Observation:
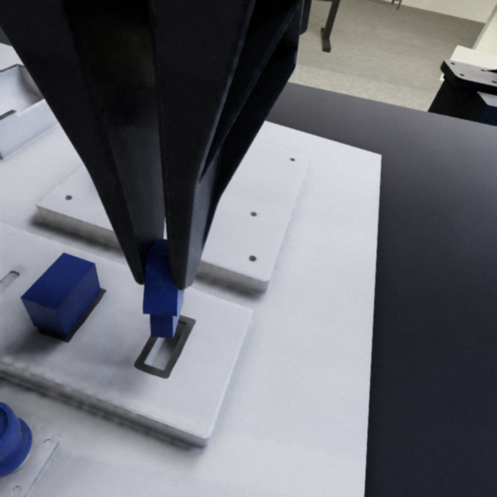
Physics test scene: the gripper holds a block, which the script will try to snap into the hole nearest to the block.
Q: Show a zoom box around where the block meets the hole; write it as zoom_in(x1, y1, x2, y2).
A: zoom_in(50, 210, 270, 430)
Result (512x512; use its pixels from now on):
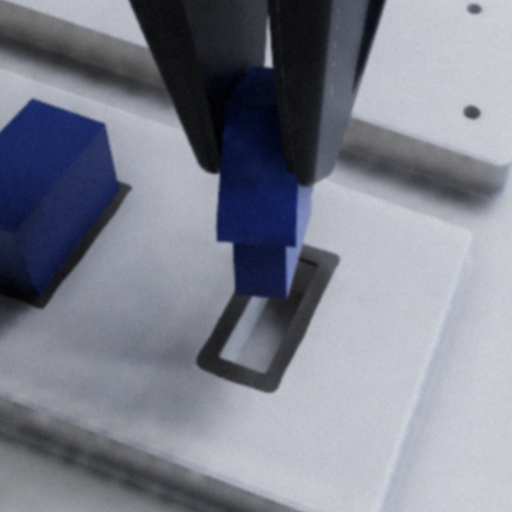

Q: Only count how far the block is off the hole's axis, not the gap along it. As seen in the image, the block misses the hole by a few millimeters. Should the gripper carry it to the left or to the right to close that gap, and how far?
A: To the left, 0.7 mm

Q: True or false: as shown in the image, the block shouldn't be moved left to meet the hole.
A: False

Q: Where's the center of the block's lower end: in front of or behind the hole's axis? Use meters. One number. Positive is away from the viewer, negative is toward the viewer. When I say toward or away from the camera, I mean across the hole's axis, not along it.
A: 0.0004

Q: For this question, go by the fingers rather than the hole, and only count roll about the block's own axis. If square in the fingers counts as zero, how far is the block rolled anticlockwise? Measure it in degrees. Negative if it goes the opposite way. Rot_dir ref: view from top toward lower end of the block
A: 6

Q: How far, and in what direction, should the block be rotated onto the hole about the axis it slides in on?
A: 14 degrees clockwise

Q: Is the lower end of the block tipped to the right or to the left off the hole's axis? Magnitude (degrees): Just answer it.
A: Right, 1 deg

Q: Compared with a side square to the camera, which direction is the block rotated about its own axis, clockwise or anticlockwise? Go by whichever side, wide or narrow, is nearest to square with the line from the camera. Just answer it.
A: Clockwise

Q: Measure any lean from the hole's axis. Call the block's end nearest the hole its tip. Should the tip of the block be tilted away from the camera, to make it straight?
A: Yes

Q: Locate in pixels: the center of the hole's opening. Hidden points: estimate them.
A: [271, 308]

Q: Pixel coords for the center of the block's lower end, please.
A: [275, 251]

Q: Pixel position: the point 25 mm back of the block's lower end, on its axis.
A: [272, 90]

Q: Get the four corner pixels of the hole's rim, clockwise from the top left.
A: [276, 248], [320, 264], [265, 375], [216, 357]

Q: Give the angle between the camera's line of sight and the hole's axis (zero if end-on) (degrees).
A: 29 deg

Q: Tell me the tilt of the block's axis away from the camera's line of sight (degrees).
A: 51 deg

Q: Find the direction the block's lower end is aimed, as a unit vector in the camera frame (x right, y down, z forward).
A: [-0.08, 0.88, 0.46]

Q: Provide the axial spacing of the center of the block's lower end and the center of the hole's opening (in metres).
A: 0.0148 m

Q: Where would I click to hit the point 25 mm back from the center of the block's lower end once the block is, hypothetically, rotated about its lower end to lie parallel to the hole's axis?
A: [276, 133]

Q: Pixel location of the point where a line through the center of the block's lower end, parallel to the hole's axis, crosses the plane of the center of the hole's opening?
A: [275, 305]
